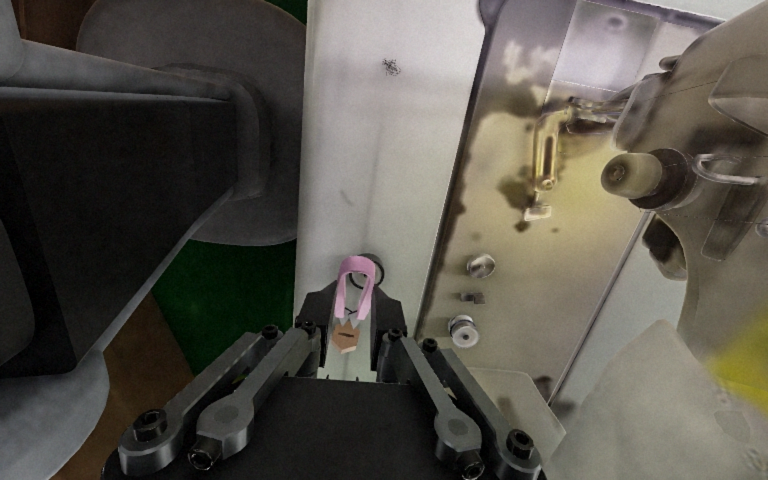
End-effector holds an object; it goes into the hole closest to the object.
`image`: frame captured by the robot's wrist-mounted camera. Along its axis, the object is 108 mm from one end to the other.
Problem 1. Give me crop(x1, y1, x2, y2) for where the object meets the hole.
crop(300, 260, 400, 360)
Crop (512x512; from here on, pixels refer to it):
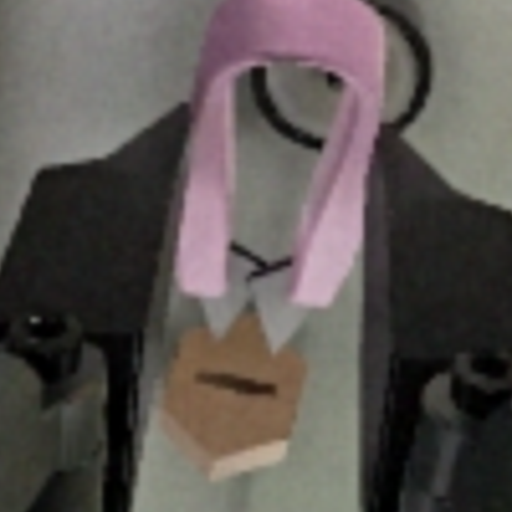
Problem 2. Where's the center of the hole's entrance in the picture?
(236, 383)
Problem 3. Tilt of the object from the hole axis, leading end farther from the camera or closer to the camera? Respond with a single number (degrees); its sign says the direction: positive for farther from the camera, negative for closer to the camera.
1
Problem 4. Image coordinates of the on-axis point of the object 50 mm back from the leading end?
(266, 227)
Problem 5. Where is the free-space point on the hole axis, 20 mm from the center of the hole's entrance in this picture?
(244, 347)
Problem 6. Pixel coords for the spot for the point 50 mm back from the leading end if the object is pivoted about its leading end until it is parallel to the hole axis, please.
(275, 220)
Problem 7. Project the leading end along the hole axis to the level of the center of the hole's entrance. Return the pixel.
(231, 407)
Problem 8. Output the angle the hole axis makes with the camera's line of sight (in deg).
17°
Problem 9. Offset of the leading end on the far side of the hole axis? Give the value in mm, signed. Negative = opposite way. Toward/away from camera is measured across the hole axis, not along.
-4.2
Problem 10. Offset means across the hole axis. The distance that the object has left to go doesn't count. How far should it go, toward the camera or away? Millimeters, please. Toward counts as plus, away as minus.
-4.2 mm
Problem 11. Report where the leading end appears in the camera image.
(246, 344)
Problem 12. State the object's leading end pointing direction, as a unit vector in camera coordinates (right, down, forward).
[-0.15, 0.55, 0.82]
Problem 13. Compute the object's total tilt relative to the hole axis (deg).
2°
